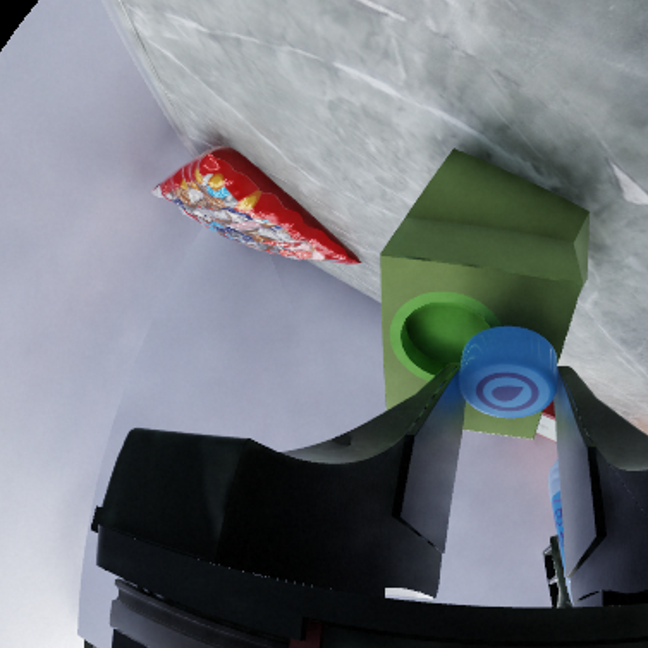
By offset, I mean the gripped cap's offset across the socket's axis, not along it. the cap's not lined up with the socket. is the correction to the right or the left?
to the left
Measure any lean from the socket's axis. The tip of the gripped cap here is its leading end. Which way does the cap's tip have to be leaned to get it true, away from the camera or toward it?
Away
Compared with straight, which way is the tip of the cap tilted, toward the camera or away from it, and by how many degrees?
Toward the camera, 8°
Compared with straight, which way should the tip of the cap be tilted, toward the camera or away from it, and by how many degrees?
Away from the camera, 8°
